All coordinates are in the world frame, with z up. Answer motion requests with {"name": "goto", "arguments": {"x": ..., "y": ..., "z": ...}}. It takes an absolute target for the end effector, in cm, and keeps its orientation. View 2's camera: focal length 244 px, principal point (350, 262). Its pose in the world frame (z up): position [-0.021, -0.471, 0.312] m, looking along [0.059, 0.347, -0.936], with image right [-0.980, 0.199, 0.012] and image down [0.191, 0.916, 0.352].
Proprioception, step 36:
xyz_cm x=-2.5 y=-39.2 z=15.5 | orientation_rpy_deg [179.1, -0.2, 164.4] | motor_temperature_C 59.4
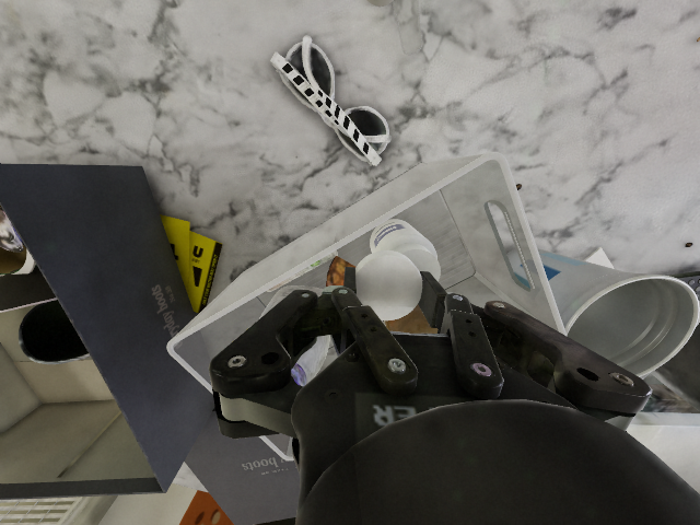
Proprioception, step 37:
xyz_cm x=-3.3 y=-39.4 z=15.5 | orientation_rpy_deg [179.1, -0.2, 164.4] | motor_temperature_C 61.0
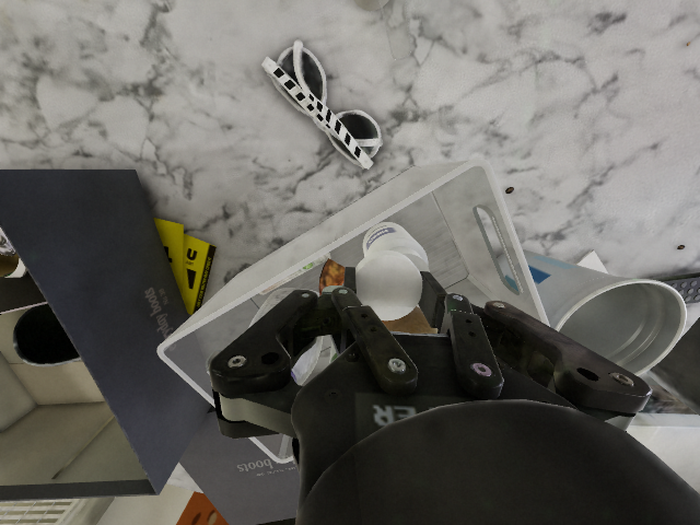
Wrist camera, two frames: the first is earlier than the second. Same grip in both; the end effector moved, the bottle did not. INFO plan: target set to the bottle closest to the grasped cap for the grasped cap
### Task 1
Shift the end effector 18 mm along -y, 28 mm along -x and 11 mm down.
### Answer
{"name": "goto", "arguments": {"x": -6.1, "y": -41.2, "z": 14.4}}
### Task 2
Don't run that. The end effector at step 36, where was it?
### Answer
x=-2.5 y=-39.2 z=15.5
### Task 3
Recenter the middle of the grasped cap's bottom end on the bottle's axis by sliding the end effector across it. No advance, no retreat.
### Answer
{"name": "goto", "arguments": {"x": -4.9, "y": -38.7, "z": 15.5}}
